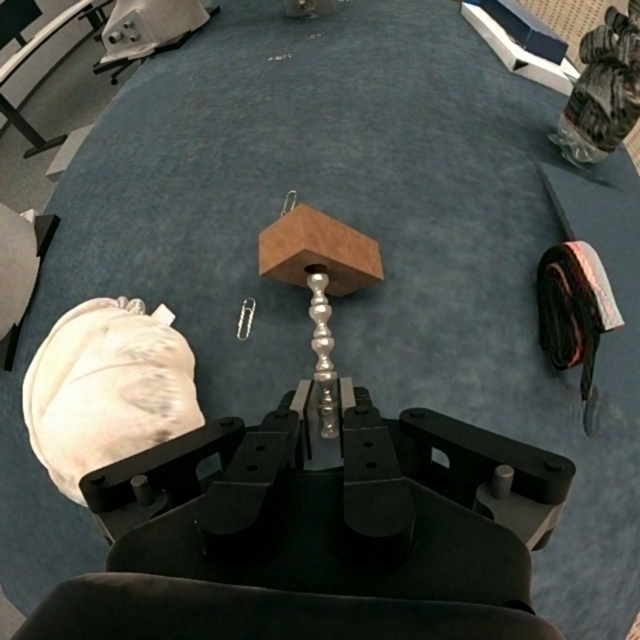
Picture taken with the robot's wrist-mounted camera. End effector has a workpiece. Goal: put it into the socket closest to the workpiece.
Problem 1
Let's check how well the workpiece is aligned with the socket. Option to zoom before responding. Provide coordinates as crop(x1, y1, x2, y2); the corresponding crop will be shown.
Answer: crop(260, 240, 390, 370)
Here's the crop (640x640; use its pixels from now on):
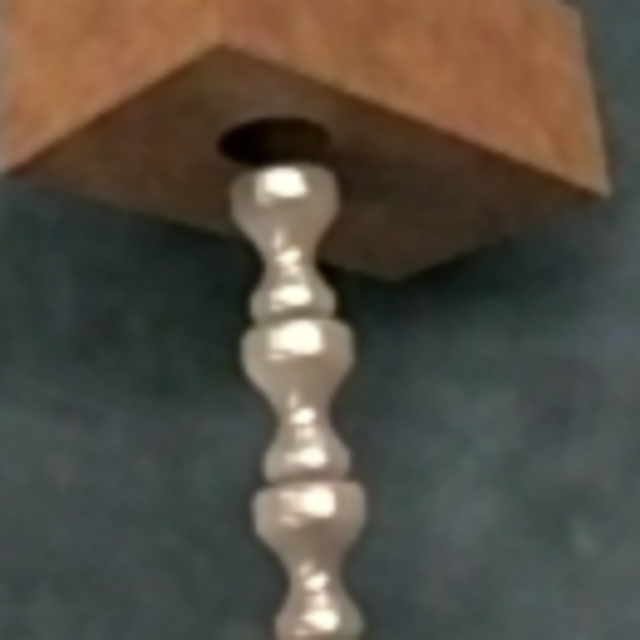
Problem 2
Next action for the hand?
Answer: Swing the workpiece's rear end 5 degrees toward the camera, pivoting on its leading end. Shift the workpiece 0.0006 m left and 0.0039 m toward the camera. Then guide it straight in.
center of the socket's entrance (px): (273, 142)
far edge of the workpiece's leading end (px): (283, 193)
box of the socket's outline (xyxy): [216, 116, 330, 165]
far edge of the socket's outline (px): (275, 165)
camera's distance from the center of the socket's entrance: 15.8 cm
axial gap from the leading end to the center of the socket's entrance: 0.0023 m
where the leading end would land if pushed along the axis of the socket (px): (280, 157)
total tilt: 5 degrees
